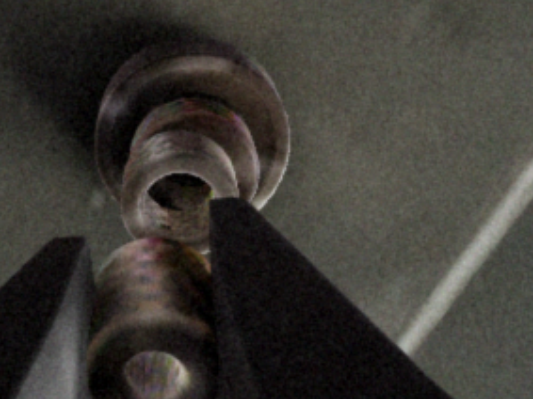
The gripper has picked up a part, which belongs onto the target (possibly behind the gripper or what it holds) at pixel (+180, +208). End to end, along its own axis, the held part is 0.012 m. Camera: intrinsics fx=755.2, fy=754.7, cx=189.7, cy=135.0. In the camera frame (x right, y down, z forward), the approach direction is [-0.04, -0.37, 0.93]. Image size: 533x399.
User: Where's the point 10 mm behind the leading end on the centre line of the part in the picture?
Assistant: x=155, y=359
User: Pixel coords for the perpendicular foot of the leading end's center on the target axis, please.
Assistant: x=188, y=354
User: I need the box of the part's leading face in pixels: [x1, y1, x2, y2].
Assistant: [94, 233, 217, 338]
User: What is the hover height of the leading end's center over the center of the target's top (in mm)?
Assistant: 30.0
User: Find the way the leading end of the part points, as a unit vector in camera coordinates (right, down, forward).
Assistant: [-0.03, -0.39, 0.92]
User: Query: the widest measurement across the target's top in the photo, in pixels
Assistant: 120
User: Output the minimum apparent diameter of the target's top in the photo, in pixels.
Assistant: 106
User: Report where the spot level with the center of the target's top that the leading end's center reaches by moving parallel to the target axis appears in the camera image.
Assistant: x=157, y=156
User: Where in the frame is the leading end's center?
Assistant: x=156, y=287
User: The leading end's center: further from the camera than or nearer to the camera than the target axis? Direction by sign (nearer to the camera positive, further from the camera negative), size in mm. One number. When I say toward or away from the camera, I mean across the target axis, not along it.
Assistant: 7.7
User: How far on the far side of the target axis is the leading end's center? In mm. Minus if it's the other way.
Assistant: -7.7
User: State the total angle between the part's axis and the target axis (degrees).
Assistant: 1
